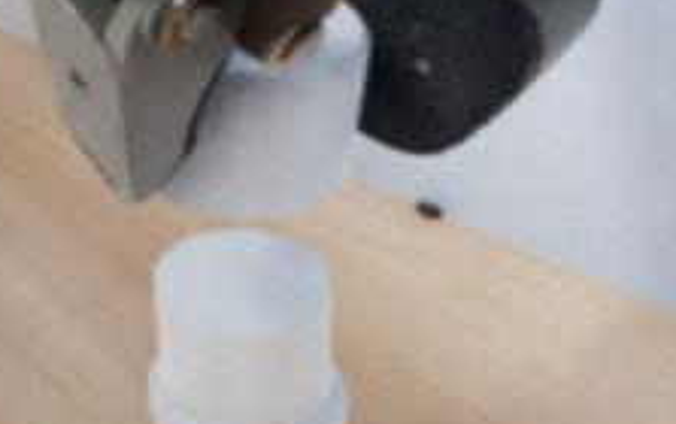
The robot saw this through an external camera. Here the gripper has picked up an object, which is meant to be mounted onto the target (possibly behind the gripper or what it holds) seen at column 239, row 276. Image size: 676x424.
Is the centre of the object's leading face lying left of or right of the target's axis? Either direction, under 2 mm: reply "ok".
ok
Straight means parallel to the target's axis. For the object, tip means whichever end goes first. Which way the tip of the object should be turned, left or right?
It should be turned to the right.
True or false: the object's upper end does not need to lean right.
true
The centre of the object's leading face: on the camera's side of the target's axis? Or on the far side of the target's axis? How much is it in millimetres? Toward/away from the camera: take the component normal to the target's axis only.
Camera's side, 4 mm
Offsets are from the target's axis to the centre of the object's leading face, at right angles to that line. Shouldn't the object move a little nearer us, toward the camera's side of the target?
No
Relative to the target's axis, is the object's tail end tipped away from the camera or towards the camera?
Towards
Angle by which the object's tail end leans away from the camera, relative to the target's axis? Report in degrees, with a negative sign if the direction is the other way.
-8
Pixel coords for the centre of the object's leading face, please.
[232, 148]
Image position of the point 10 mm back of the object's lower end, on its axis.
[236, 97]
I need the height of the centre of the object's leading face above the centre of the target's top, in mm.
29 mm
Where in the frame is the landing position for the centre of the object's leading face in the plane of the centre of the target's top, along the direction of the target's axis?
[238, 291]
